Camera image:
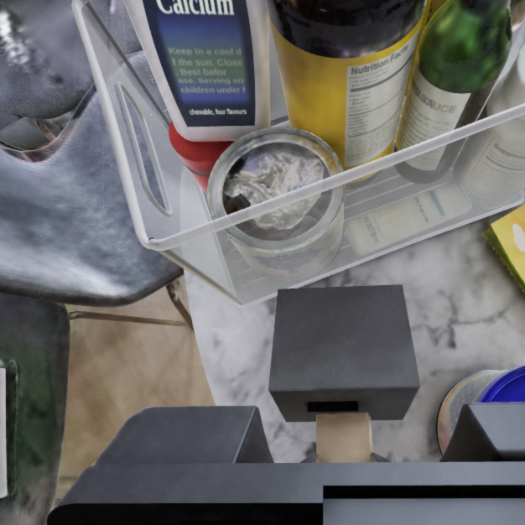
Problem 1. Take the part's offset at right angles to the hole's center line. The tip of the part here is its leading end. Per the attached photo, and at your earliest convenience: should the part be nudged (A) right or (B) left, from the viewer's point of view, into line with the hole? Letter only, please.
B
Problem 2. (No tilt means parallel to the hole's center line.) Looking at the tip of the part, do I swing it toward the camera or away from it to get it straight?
Away
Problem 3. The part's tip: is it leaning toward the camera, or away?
toward
